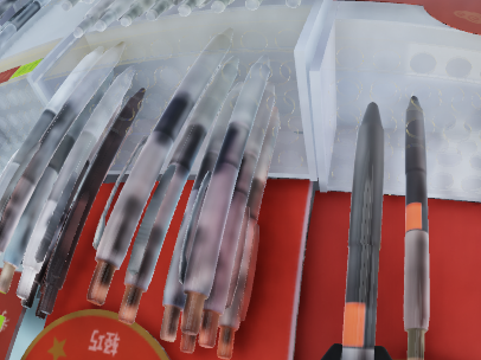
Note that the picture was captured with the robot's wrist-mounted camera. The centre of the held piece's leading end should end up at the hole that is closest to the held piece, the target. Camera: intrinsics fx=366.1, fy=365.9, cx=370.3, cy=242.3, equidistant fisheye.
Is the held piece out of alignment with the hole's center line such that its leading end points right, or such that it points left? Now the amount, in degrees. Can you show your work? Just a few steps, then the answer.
Leading end at (372, 103)
50 mm back along its center line: (365, 224)
If it were straight, that would be at (366, 206)
The difference has a component of 0.6 px left
At about 3.18 px/mm, that's 0.6 / 3.18 = 0.2 mm
Its tail end leans asin(0.2 / 50) = 0° that way
=> 0 degrees
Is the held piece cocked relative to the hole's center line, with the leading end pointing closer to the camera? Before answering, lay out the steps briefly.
If it were straight, the held piece would be seen about 37° from end-on
It's seen about 51° from end-on
Its tail end leans 51 - 37 = 14° farther from the camera, so its leading end points closer to the camera
=> Yes
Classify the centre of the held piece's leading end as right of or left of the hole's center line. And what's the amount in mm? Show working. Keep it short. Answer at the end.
Leading end at (372, 103), hole at (385, 95)
Gap along the axis ≈ 10.4 mm
Pushed straight in, it lands at (373, 88)
Its miss has a component of 11.8 px left
Scale that way ≈ 2.44 px/mm
Offset = 11.8 / 2.44 = 4.8 mm
=> 4.8 mm left
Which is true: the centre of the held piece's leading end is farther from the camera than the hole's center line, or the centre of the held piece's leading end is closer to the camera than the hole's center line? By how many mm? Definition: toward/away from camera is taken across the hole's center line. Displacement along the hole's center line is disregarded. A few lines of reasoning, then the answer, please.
Leading end at (372, 103), hole at (385, 95)
Gap along the axis ≈ 10.4 mm
Pushed straight in, it lands at (373, 88)
Its miss has a component of 6.0 px closer to the camera
Scale that way ≈ 1.93 px/mm
Offset = 6.0 / 1.93 = 3.1 mm
=> 3.1 mm closer
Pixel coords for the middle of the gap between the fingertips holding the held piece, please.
(357, 359)
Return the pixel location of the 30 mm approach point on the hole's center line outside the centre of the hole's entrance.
(384, 144)
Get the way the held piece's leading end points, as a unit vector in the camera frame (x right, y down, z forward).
[0.05, -0.96, 0.29]
